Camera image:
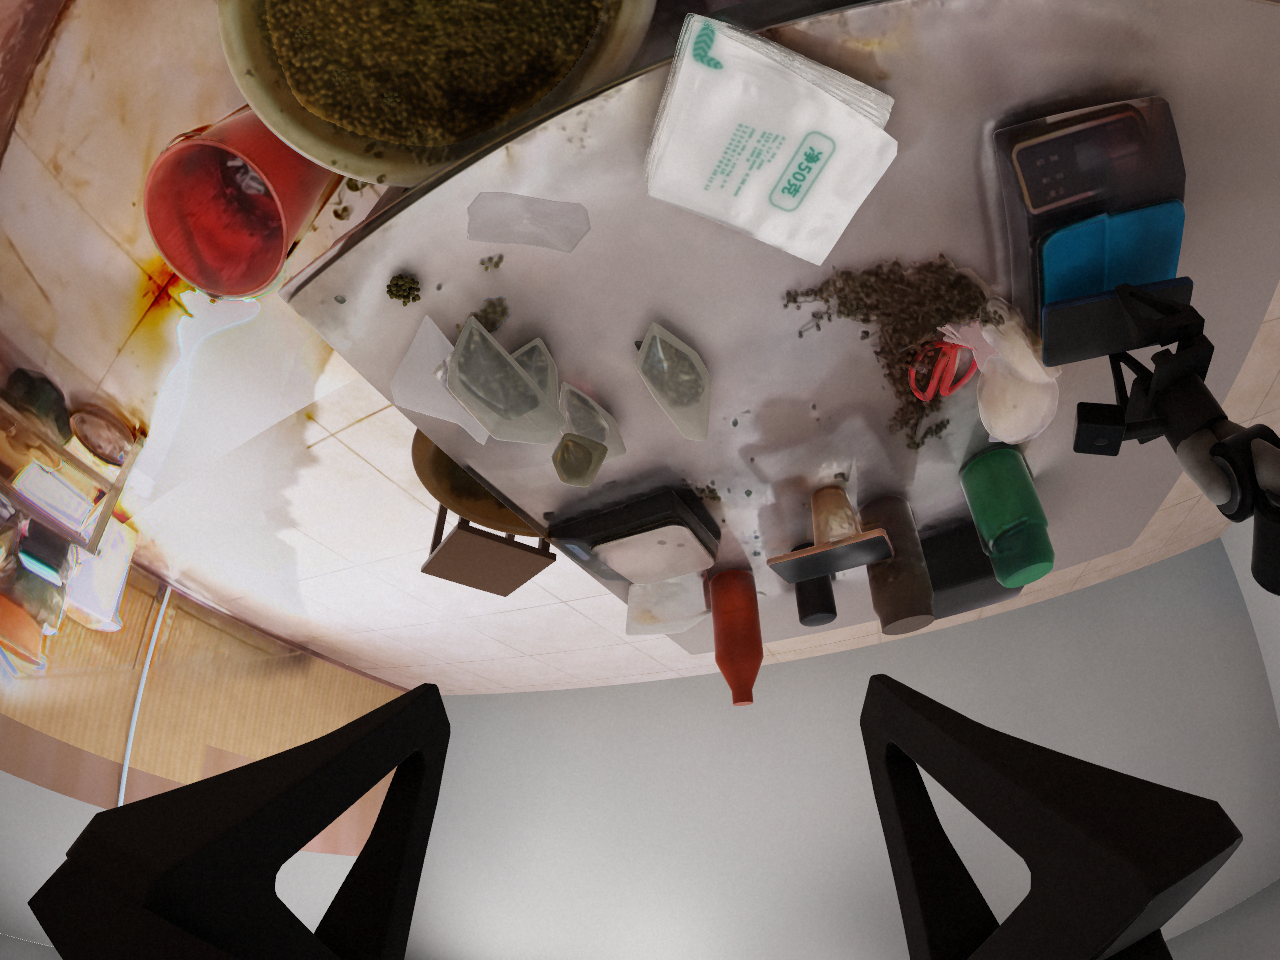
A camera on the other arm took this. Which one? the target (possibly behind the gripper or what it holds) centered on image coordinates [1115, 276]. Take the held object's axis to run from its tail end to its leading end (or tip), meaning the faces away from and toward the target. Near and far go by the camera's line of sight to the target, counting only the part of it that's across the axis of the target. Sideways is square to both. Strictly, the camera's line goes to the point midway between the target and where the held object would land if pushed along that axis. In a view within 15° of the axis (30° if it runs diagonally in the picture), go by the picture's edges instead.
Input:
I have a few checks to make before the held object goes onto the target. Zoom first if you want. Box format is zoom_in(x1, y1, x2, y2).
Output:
zoom_in(960, 150, 1270, 460)
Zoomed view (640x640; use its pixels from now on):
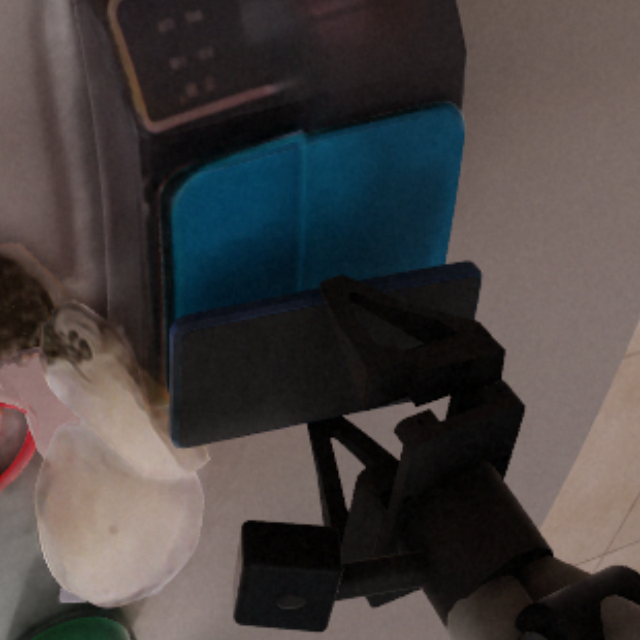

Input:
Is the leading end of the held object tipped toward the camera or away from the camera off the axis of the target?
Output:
Away
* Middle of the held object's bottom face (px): (324, 348)
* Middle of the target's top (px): (321, 262)
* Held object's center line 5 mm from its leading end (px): (329, 355)
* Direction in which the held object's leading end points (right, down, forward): [0.13, -0.83, 0.55]
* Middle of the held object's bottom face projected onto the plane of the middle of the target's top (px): (292, 306)
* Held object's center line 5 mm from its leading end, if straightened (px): (330, 355)
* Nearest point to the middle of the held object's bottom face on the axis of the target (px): (356, 303)
